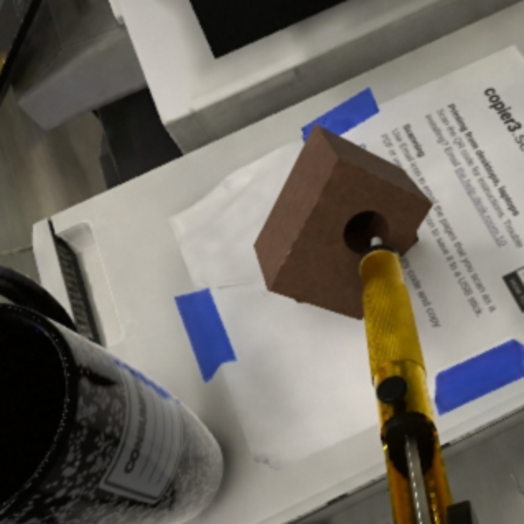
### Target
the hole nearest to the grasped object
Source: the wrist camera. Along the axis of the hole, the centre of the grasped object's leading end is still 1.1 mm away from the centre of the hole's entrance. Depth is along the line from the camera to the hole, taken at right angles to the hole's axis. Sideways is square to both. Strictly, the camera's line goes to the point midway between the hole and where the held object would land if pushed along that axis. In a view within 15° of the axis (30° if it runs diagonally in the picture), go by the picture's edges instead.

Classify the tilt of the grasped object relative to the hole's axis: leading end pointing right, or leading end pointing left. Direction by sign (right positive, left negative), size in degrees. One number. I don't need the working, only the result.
12

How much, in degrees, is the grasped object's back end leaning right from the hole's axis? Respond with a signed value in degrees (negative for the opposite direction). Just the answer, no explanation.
-12

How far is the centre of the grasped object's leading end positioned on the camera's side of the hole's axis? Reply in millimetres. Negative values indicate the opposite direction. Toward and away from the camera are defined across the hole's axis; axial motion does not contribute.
-6

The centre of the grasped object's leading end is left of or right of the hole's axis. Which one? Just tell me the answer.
right

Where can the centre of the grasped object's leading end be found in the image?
(376, 241)

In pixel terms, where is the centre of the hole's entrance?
(366, 233)

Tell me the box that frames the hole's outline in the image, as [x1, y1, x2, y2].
[343, 211, 389, 254]

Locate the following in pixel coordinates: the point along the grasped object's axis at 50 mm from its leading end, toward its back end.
(386, 303)

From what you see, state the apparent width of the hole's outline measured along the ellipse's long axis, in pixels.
48 px

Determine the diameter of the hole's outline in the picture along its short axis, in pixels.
41 px

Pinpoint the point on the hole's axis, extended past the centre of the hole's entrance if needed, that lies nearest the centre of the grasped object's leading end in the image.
(367, 234)

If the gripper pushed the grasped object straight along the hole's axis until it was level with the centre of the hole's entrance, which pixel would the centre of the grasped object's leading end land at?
(375, 240)
